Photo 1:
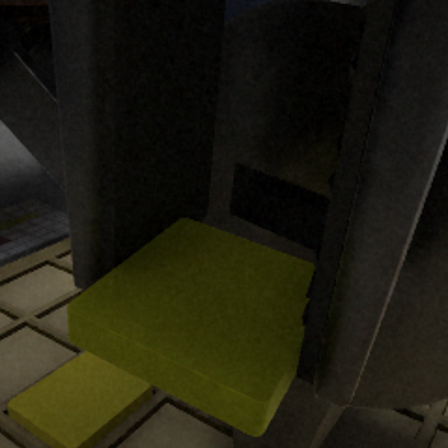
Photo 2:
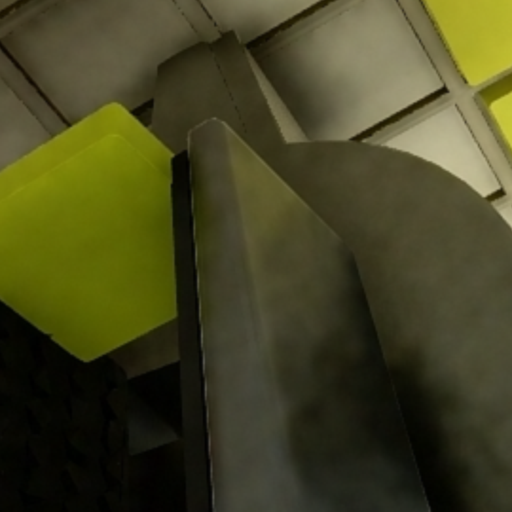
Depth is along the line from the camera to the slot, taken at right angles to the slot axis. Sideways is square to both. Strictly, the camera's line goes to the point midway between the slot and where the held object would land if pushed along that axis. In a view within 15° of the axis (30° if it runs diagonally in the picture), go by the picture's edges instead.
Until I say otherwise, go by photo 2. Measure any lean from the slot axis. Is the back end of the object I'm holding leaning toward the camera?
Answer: No.

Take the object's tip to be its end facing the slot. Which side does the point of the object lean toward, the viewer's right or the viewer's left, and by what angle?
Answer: The viewer's right, 7°

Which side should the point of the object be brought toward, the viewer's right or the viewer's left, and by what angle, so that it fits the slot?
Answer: The viewer's left, 7°

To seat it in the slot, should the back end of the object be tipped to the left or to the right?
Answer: right
